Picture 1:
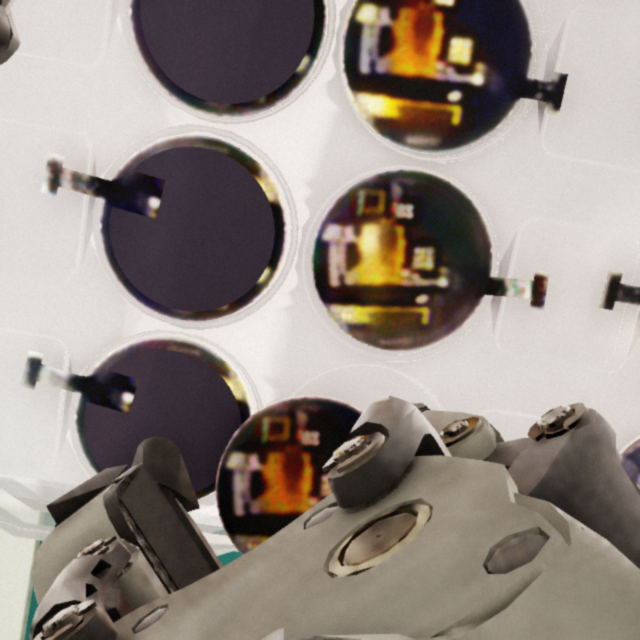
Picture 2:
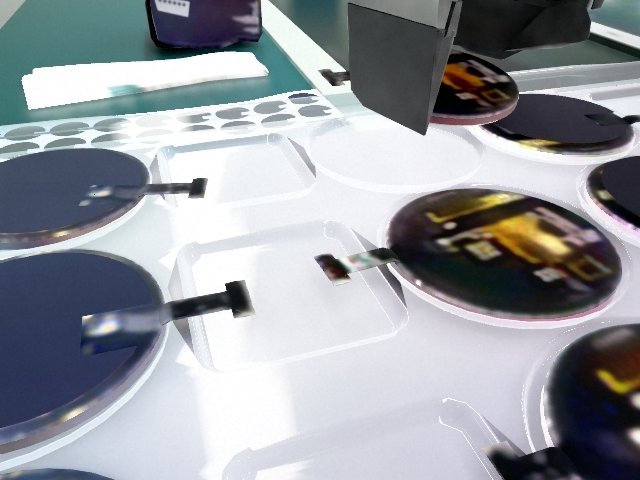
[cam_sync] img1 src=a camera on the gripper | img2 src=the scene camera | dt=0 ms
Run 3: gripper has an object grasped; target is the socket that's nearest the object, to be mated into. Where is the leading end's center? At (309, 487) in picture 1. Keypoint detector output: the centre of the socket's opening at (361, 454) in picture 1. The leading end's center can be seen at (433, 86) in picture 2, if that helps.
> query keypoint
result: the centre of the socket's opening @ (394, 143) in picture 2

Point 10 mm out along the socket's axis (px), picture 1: (365, 470)
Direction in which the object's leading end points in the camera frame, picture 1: [-0.02, -0.04, 1.00]
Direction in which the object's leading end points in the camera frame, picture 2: [-0.09, 0.76, 0.65]
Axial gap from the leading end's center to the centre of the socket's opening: 13 mm
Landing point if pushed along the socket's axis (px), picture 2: (428, 130)
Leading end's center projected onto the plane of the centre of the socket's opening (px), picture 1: (308, 466)

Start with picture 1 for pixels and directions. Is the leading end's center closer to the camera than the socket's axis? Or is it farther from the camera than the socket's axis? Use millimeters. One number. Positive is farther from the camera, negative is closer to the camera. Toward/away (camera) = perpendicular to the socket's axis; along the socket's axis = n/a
+1

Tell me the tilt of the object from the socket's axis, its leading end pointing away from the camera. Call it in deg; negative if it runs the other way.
+9

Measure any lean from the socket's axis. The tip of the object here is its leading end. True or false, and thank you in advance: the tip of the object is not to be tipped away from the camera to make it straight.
True

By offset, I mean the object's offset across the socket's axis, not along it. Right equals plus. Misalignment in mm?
-14 mm

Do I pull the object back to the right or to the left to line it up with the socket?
right
